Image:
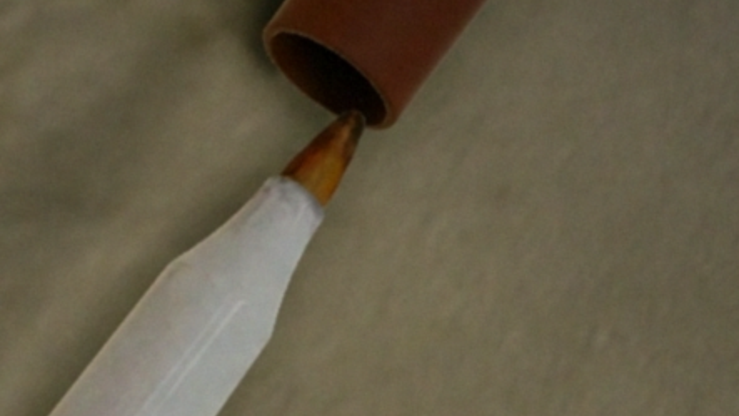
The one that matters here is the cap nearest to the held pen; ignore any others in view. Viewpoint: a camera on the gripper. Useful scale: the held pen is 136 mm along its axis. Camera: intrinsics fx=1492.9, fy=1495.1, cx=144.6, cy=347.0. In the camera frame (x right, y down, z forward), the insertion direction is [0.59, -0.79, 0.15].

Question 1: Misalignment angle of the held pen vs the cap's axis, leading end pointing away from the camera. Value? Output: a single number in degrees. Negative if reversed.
5
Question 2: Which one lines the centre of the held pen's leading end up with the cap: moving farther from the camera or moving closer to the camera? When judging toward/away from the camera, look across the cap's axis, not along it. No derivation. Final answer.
farther
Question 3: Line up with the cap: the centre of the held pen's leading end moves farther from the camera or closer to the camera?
farther
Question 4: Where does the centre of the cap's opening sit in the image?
[327, 79]
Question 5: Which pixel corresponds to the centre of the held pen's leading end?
[358, 114]
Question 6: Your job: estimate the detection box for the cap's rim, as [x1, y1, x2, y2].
[271, 32, 386, 124]
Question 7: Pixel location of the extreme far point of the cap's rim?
[314, 99]
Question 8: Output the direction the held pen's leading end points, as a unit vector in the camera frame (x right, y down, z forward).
[0.59, -0.78, 0.23]
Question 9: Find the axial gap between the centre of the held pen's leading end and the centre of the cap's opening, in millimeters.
1.5
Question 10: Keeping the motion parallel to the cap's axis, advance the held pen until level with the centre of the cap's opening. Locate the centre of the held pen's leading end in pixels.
[372, 96]
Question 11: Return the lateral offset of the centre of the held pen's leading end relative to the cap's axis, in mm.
3.8
